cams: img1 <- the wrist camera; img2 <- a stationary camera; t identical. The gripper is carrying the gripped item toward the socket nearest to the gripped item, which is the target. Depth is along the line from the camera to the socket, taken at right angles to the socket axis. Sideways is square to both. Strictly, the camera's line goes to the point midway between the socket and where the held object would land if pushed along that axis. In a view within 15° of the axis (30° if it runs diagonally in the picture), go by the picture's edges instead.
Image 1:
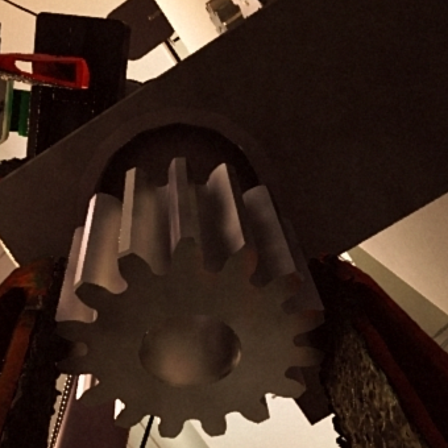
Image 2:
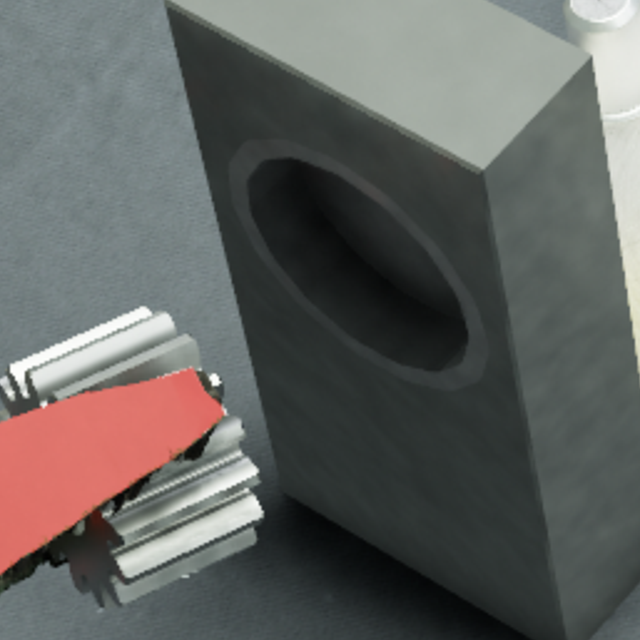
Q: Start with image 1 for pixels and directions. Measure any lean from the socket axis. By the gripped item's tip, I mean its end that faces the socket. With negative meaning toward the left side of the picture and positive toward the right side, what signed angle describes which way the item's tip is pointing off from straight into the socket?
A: -2°
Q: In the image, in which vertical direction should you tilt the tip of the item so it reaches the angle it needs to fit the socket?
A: Down
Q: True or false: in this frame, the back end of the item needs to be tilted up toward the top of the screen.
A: True
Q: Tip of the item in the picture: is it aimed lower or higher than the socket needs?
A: higher
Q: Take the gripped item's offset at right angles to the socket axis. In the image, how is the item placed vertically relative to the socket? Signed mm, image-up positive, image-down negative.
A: -0.7 mm
